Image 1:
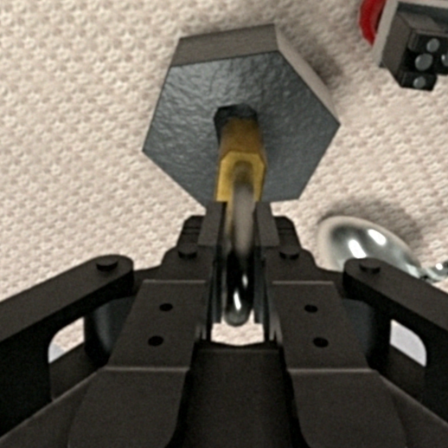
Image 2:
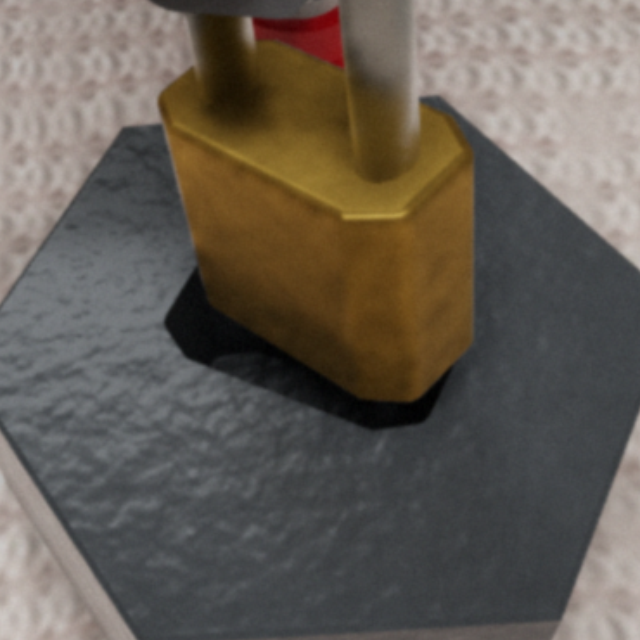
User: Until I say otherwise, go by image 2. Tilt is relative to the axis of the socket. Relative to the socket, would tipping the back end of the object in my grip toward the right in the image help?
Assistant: Yes
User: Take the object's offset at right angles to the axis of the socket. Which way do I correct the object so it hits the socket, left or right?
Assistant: left
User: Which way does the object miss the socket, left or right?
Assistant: right
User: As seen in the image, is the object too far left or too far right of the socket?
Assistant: Too far right
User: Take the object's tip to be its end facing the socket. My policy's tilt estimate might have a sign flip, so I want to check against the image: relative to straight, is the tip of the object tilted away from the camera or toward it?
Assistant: The tip is tilted toward the camera.
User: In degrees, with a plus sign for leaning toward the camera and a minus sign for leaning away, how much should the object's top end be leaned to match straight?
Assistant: +5.0°
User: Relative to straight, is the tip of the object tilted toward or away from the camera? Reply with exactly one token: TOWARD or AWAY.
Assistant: TOWARD
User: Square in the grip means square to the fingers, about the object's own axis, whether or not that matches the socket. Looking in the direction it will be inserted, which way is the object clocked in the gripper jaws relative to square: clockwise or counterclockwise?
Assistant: Clockwise
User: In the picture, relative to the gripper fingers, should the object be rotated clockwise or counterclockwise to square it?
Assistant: It should be rotated counterclockwise.
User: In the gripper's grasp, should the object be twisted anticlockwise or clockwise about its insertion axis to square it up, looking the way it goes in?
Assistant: Anticlockwise
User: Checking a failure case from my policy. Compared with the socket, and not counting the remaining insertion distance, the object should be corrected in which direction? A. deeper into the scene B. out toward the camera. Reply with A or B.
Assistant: A
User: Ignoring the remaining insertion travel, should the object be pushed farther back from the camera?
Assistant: Yes.
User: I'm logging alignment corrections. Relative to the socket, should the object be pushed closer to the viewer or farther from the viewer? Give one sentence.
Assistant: It should be pushed farther from the viewer.
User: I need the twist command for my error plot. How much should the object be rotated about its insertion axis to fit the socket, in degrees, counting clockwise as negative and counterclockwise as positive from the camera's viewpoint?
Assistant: 16.9°
